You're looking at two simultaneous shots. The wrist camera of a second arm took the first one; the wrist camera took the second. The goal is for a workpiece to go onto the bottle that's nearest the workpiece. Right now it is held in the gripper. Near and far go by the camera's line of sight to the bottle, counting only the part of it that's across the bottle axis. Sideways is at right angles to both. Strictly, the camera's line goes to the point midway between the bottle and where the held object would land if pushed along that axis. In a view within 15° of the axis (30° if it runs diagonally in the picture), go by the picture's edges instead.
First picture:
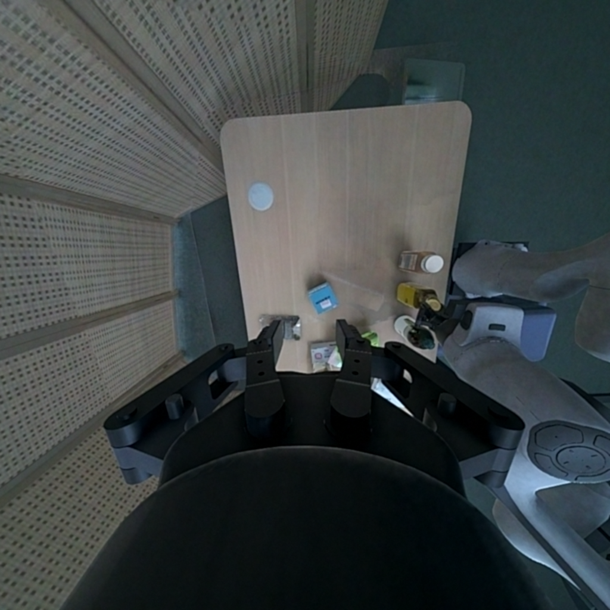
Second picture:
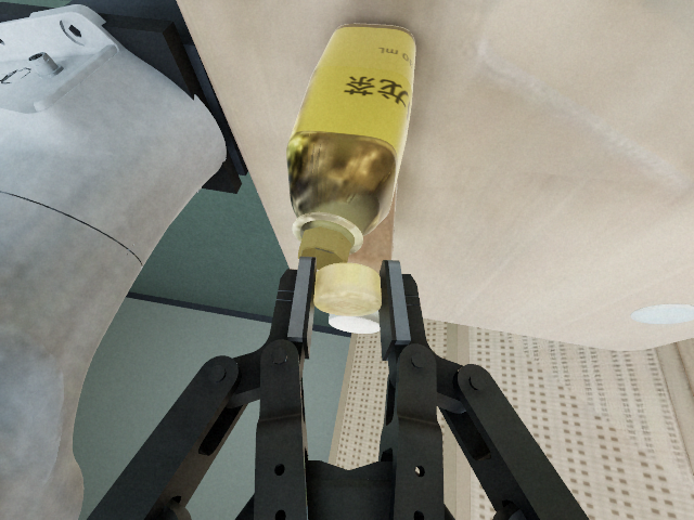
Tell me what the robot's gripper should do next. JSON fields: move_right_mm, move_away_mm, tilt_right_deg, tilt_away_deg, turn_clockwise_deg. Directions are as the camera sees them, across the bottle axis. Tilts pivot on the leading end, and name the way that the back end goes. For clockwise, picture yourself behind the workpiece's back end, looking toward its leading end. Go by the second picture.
{"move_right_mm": -13.4, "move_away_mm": 2.3, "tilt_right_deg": -9, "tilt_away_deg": 2, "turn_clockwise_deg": 0}
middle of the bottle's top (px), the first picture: (435, 303)
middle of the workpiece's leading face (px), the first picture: (431, 304)
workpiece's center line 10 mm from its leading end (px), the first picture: (433, 305)
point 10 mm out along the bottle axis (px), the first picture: (438, 304)
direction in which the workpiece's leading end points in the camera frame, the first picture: [0.17, -0.28, 0.94]
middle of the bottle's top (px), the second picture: (322, 260)
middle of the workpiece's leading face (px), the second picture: (347, 277)
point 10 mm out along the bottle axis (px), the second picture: (317, 278)
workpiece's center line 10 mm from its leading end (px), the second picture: (346, 297)
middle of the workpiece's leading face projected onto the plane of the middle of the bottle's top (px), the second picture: (350, 264)
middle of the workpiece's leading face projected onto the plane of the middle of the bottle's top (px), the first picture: (430, 304)

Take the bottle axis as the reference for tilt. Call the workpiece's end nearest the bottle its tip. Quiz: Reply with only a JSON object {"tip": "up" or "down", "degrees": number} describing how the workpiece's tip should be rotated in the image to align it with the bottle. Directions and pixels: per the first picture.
{"tip": "down", "degrees": 4}

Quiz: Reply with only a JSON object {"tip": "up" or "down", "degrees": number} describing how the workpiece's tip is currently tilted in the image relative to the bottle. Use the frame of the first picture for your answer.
{"tip": "up", "degrees": 4}
